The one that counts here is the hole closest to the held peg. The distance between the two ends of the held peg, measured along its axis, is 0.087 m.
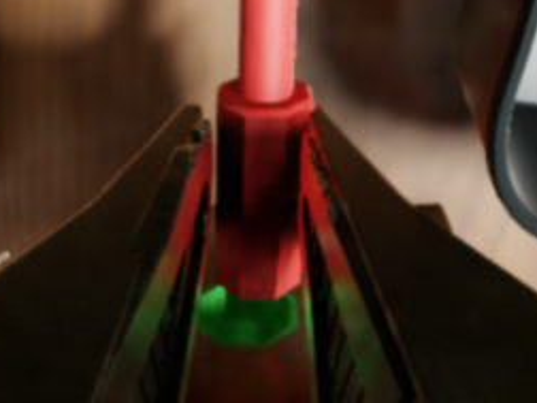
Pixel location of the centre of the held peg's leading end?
[256, 275]
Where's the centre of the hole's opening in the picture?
[244, 311]
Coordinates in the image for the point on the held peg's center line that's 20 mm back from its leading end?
[261, 181]
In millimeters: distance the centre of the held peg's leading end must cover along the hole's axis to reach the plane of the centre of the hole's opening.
7.2 mm
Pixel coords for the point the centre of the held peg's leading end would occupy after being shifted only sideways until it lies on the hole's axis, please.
[246, 281]
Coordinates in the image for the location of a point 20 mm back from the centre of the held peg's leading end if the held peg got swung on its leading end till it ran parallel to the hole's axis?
[263, 180]
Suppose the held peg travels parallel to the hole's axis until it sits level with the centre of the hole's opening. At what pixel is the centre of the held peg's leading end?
[254, 305]
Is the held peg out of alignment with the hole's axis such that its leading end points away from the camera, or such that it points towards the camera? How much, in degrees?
1° away
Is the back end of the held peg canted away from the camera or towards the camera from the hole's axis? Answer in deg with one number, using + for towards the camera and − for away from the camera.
1
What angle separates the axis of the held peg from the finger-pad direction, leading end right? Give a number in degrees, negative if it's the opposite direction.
-1
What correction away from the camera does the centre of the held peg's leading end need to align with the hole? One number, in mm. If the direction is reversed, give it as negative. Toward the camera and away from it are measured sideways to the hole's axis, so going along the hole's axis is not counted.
-1.8
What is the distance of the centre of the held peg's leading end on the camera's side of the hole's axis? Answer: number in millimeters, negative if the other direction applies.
-1.8
